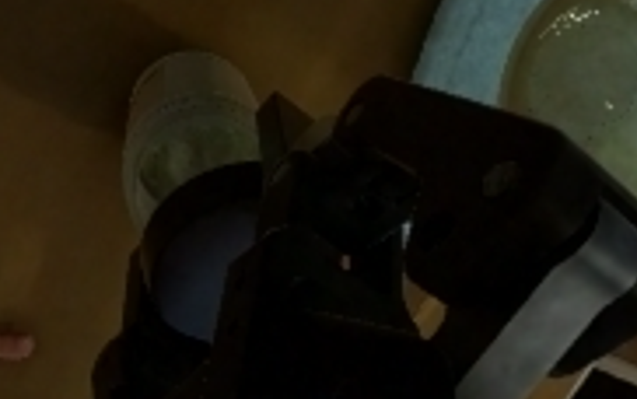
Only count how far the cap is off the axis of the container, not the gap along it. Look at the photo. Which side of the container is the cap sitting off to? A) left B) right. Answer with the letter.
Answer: B

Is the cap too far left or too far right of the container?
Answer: right

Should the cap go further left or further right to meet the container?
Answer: left

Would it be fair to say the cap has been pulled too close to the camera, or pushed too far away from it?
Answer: pushed

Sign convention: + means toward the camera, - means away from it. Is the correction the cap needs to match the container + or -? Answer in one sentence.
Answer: The correction is +.

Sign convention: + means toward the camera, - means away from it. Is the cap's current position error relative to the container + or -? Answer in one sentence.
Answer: The error is -.

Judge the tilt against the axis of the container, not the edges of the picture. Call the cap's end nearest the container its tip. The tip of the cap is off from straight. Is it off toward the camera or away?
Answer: toward

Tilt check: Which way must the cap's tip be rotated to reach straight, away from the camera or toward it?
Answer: The tip must be rotated 22° away from the camera.

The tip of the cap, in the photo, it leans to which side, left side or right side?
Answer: left
